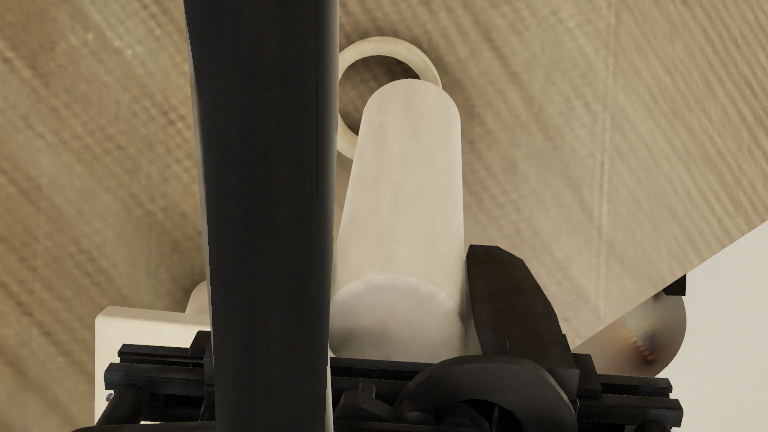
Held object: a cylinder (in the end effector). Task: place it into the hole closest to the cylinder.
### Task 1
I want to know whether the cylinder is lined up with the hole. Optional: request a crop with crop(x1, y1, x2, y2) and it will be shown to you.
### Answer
crop(240, 0, 670, 430)
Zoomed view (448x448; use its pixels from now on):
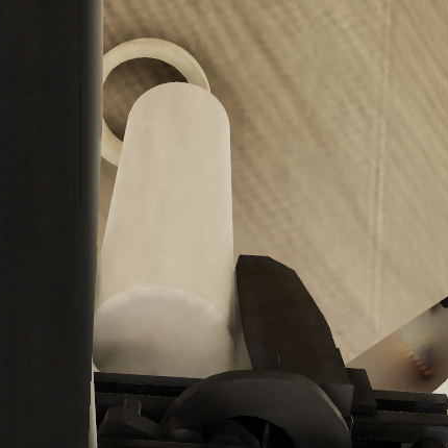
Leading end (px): (178, 129)
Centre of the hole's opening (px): (144, 109)
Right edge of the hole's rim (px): (197, 110)
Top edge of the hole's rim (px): (144, 56)
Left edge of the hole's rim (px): (92, 109)
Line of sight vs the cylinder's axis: 28°
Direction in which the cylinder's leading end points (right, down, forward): [0.09, -0.57, 0.82]
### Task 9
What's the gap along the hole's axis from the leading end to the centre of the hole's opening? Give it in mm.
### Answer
Unclear when looking along the axis: roughly 0 to 24 mm. A side view would settle it.
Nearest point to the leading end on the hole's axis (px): (139, 120)
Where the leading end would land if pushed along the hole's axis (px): (180, 117)
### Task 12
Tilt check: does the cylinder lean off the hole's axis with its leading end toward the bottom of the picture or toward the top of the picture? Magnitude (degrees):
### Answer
17° up
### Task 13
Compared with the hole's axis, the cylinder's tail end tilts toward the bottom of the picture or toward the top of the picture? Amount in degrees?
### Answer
17° down
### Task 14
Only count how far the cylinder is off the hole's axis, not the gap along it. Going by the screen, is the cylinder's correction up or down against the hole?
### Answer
The correction is up on the screen.
